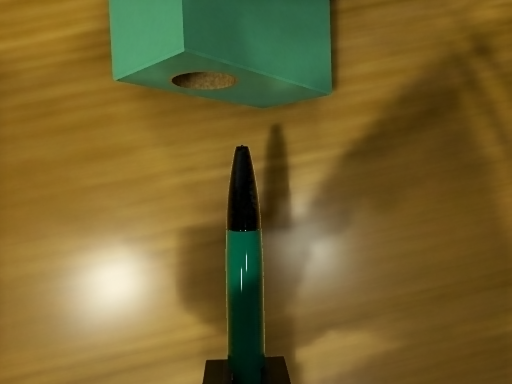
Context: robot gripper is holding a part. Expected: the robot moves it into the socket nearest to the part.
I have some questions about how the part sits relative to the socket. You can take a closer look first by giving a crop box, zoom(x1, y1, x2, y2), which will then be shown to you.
zoom(120, 0, 390, 270)
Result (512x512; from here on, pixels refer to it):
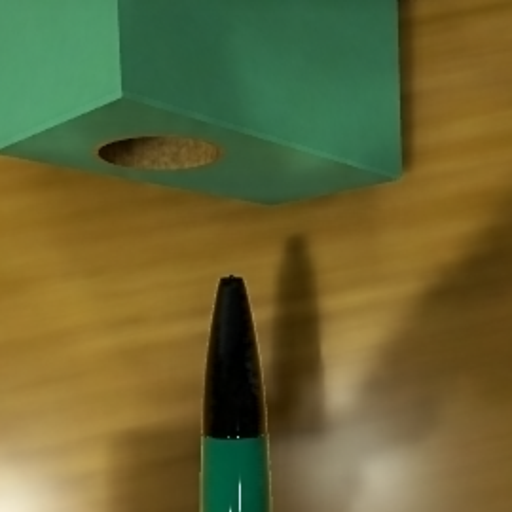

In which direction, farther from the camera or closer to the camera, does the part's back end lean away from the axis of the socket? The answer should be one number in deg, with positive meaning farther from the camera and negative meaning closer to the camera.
1

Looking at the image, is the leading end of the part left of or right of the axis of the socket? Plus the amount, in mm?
9.2 mm right

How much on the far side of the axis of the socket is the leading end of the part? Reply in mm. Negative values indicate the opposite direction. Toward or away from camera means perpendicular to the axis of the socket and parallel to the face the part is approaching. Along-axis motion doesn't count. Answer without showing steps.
4.0

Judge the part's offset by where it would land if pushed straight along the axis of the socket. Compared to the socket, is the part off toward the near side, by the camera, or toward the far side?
Toward the far side, 4.0 mm.
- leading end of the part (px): [231, 275]
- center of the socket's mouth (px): [159, 154]
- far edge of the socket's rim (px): [162, 169]
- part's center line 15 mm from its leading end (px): [233, 381]
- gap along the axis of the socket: 15.9 mm
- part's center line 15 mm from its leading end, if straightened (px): [235, 381]
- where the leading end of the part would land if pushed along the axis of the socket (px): [227, 161]
